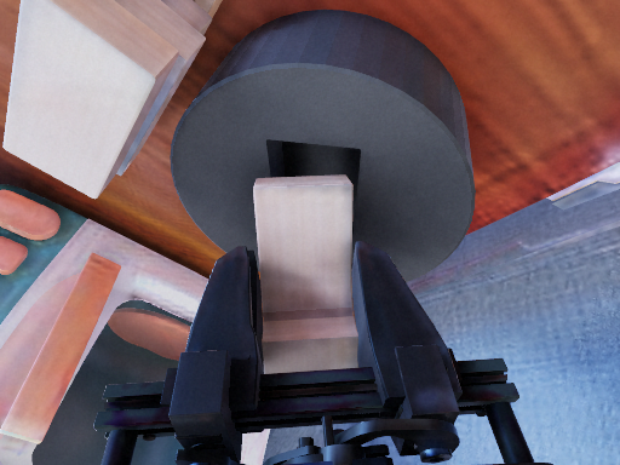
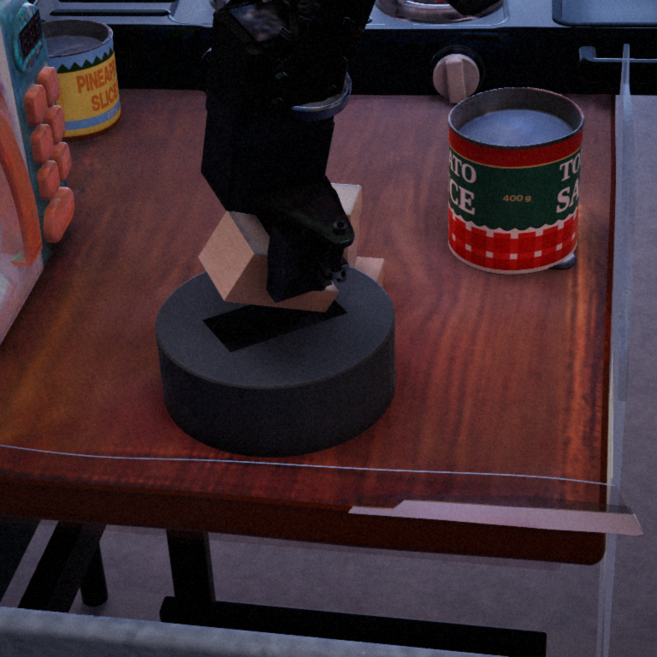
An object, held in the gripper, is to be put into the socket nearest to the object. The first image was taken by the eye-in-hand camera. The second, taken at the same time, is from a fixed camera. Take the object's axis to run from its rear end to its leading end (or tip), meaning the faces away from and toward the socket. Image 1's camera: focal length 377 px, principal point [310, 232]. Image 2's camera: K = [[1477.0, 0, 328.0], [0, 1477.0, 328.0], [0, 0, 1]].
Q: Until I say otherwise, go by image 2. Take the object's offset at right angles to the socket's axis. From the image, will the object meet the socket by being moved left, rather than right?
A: No
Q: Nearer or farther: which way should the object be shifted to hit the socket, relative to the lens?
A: Farther
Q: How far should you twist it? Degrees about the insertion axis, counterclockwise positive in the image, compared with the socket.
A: -2
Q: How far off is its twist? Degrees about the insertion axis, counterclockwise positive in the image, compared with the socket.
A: +2
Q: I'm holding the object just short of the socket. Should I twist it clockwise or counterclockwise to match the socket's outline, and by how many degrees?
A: Clockwise, 2 degrees.
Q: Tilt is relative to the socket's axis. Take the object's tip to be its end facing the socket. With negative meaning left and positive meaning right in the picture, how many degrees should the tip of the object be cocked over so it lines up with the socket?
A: 32°
